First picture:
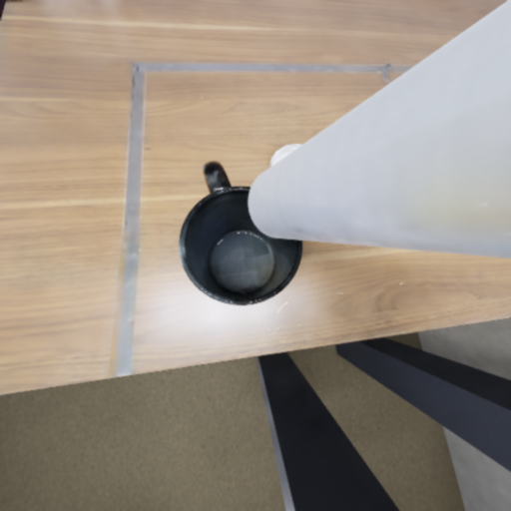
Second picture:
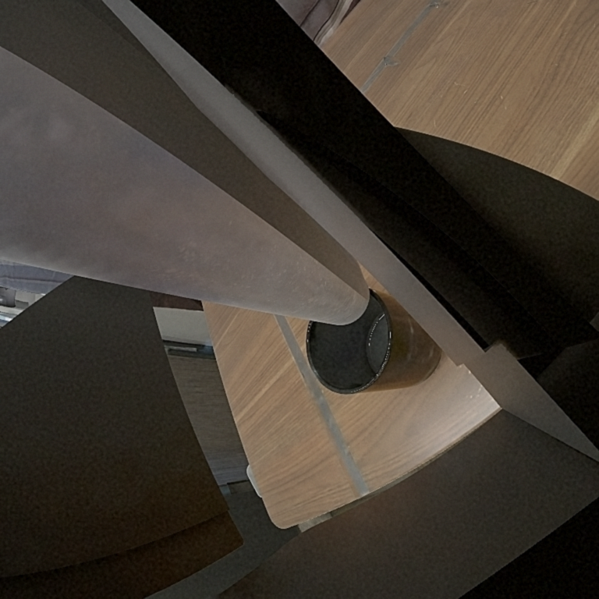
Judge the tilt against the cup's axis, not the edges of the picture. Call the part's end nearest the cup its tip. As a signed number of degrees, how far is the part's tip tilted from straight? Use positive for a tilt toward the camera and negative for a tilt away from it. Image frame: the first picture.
-14°
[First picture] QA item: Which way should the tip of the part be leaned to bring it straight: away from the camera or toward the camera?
The tip should be leaned 14° toward the camera.
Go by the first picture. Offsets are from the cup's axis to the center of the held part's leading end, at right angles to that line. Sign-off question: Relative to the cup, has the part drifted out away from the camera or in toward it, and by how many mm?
Out away from the camera, 27.4 mm
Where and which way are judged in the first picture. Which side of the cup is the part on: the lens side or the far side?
the far side
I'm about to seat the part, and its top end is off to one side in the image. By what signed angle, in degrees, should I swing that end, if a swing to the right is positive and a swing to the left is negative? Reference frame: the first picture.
-24°
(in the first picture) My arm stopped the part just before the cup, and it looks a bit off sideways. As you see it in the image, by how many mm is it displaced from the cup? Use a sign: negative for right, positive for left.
-17.8 mm
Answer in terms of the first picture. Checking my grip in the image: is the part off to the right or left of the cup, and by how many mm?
Right, 17.8 mm
